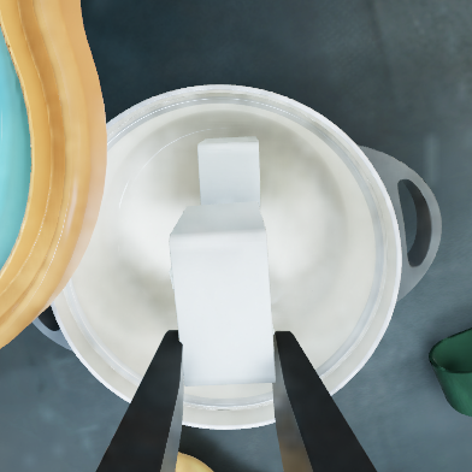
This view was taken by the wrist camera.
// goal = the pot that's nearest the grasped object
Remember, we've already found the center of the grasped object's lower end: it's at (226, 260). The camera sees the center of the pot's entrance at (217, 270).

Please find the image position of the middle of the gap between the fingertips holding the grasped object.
(221, 341)

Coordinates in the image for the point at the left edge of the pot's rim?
(46, 250)

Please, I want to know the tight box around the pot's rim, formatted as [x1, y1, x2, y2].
[48, 89, 397, 426]

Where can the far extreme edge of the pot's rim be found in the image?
(200, 424)

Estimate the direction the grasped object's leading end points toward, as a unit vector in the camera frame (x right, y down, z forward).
[0.05, -0.19, 0.98]

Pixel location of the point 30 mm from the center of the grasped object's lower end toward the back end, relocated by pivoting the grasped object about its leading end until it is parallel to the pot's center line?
(223, 299)

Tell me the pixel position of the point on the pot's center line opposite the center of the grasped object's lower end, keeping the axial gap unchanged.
(217, 274)

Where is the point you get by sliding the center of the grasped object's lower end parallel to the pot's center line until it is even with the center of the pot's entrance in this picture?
(227, 256)

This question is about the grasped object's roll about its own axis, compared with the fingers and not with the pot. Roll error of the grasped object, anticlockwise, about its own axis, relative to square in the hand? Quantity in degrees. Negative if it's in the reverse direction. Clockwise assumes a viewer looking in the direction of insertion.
+5

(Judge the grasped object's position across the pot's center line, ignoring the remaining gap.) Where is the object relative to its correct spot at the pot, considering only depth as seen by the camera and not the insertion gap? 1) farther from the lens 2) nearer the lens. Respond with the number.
2

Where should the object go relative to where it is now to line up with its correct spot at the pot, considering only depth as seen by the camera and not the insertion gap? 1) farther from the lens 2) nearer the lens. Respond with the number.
1

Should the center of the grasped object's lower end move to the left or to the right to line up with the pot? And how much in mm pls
Left, 2.5 mm

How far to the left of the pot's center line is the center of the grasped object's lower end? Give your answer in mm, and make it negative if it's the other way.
-2.5
